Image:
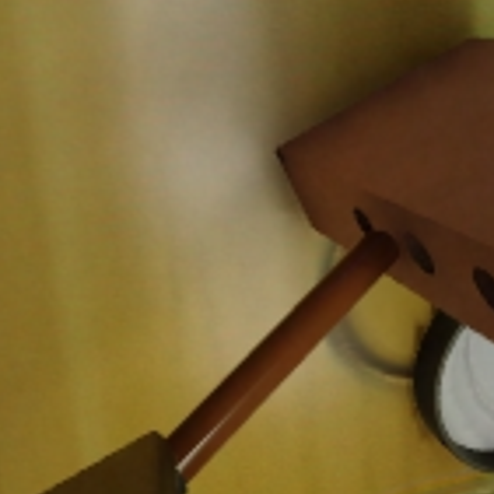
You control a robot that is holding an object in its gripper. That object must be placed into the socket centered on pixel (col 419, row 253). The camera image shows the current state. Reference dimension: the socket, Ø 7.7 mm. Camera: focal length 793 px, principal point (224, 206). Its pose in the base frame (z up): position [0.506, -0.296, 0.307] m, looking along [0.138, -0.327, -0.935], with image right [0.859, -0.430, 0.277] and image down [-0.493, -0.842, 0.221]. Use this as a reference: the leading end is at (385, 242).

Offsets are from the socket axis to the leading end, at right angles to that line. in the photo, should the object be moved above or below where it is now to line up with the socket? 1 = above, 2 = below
2
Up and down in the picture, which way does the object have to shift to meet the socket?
Down
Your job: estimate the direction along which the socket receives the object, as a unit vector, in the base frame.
[1.00, 0.00, 0.00]
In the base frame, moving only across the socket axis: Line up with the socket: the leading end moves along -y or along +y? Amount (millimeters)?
0 mm
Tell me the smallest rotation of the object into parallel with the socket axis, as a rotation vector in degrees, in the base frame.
[0, -19, -5]
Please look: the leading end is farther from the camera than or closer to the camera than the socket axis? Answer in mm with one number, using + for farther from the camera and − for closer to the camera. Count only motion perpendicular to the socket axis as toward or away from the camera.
7
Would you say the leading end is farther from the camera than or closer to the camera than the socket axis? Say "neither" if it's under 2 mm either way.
farther
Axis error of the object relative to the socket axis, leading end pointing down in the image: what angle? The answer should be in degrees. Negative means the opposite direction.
-13
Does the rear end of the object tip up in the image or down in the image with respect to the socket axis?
down
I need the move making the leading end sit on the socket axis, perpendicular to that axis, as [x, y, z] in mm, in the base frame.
[0.0, -0.5, 7.9]
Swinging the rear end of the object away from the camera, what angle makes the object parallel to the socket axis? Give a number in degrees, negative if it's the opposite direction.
15
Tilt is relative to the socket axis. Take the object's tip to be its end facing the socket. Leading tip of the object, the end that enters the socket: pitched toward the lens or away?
Away
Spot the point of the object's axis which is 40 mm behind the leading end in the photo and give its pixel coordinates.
(218, 417)
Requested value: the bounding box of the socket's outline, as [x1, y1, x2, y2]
[403, 231, 434, 274]
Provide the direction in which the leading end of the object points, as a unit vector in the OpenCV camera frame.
[0.68, -0.61, 0.41]
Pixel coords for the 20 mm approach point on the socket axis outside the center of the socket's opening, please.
(309, 319)
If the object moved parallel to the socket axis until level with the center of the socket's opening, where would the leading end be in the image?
(393, 237)
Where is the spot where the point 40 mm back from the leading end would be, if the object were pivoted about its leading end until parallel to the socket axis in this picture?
(172, 370)
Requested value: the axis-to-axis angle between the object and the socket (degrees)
20°
